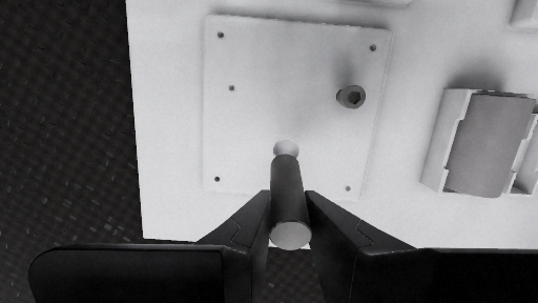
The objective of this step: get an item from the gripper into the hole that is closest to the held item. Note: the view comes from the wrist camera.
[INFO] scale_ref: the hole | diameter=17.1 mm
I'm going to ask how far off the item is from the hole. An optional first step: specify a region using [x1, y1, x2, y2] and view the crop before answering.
[210, 100, 380, 270]
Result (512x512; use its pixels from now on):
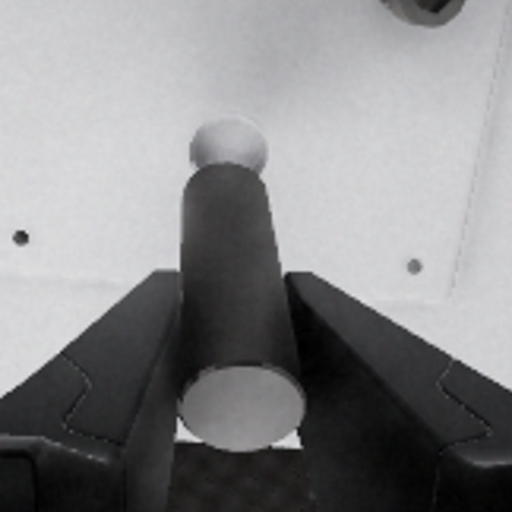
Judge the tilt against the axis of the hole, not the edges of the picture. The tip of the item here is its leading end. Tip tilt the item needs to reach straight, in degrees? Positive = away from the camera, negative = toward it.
+13°
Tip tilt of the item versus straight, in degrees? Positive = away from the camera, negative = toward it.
-13°
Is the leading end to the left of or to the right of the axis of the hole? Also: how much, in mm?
left, 3.1 mm
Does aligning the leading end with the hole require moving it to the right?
yes
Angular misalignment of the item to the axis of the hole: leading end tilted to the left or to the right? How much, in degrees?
right, 4°
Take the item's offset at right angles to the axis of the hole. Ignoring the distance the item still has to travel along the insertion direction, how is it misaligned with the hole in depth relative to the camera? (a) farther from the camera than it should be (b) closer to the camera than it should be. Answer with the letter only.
a
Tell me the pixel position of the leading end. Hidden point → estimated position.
(224, 198)
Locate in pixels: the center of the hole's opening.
(228, 153)
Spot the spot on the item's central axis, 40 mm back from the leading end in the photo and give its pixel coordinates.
(237, 355)
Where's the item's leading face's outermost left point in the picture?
(182, 206)
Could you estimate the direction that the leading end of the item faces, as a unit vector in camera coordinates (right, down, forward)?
[0.02, -0.48, 0.88]
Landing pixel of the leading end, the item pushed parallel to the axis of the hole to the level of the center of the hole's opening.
(216, 162)
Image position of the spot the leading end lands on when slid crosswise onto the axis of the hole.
(238, 187)
